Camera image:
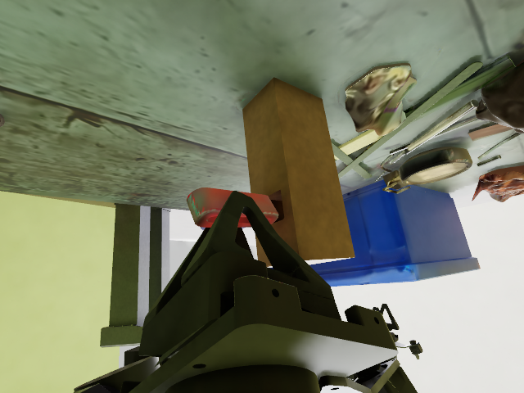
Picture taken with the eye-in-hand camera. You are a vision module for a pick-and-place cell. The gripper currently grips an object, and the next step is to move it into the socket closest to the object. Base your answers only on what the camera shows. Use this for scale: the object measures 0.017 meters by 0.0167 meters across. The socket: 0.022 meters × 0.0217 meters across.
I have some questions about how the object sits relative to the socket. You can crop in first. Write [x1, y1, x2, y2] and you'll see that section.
[170, 150, 310, 290]
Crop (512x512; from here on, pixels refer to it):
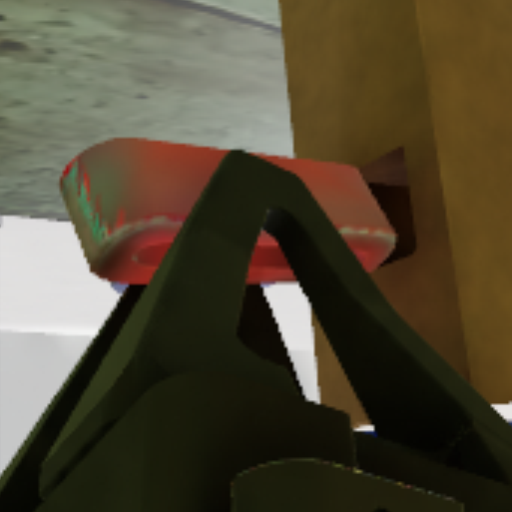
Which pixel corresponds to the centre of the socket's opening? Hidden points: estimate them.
(375, 213)
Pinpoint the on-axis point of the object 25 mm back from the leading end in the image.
(276, 221)
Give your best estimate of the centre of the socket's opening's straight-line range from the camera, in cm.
20.0 cm
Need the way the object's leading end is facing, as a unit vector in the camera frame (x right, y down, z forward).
[0.70, 0.08, 0.71]
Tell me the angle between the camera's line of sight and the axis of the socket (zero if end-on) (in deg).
51
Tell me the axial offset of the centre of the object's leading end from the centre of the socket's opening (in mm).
1.5
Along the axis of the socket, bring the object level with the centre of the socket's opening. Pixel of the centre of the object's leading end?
(374, 227)
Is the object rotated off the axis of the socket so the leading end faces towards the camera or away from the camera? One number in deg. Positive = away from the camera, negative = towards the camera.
+9
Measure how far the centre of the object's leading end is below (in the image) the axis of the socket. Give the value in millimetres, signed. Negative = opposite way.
+2.8
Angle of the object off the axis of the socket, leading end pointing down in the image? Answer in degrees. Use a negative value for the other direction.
0
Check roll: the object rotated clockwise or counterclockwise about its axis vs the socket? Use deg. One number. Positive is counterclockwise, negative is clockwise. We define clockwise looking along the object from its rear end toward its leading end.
+24
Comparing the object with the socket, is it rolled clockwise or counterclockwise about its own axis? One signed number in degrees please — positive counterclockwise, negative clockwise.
+24
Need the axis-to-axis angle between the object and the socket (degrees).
10
